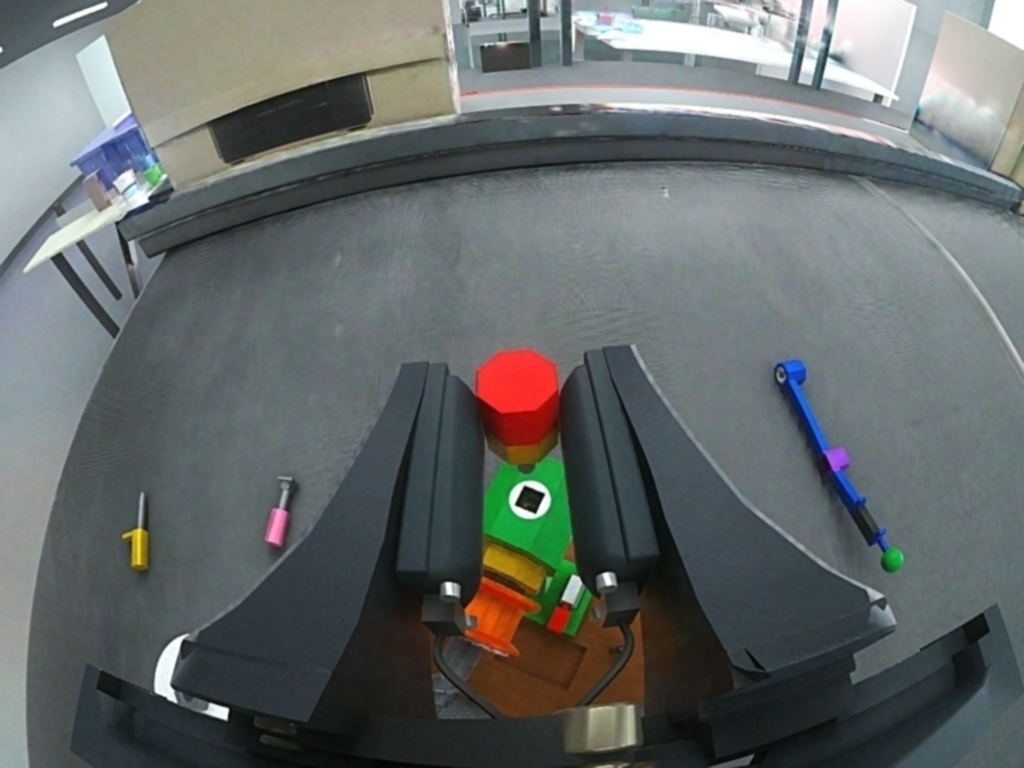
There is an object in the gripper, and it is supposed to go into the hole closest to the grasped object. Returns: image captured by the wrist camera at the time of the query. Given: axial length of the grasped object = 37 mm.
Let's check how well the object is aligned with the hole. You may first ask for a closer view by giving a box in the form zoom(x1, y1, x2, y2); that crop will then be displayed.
zoom(460, 390, 620, 550)
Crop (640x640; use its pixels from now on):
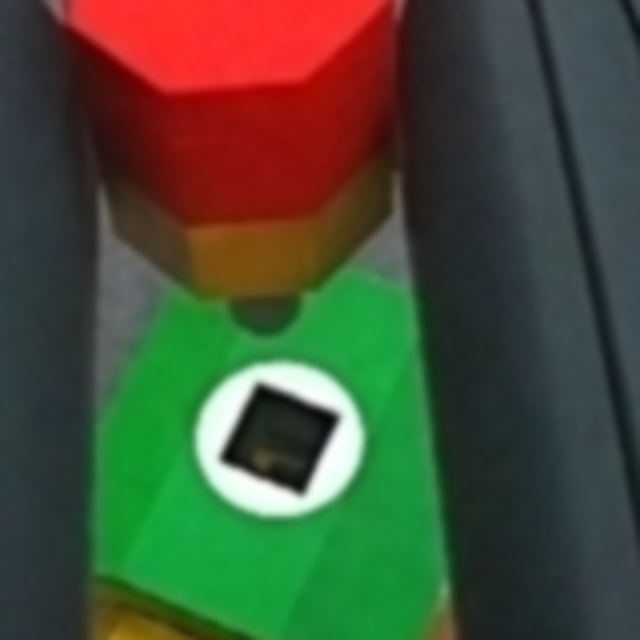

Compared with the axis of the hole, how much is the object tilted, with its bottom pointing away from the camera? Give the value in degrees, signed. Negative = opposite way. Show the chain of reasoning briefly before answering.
If it were straight, the object would be seen about 25° from end-on
It's seen about 28° from end-on
Its upper end leans 28 - 25 = 3° away from the camera, so its bottom points toward the camera
=> -3

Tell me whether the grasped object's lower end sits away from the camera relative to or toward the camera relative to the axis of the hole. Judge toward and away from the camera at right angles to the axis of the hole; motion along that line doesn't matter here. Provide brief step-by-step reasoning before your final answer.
Bottom at [266, 315], hole at [279, 437]
Gap along the axis ≈ 24.9 mm
Pushed straight in, it lands at [276, 447]
Its miss has a component of 9.1 px toward the camera
Scale that way ≈ 11.79 px/mm
Offset = 9.1 / 11.79 = 0.8 mm
=> Toward

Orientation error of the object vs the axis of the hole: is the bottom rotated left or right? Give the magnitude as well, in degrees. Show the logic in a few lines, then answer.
Bottom at [266, 315]
30 mm back along its center line: [235, 42]
If it were straight, that would be at [247, 71]
The difference has a component of 10.0 px left
At about 19.32 px/mm, that's 10.0 / 19.32 = 0.5 mm
Its upper end leans asin(0.5 / 30) = 1° that way, so its bottom points right
=> Right, 1 degree

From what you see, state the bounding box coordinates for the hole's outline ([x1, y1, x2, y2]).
[223, 386, 335, 490]

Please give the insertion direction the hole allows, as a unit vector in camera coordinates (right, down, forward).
[0.06, 0.58, 0.81]

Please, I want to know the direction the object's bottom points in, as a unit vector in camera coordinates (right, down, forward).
[0.08, 0.63, 0.77]
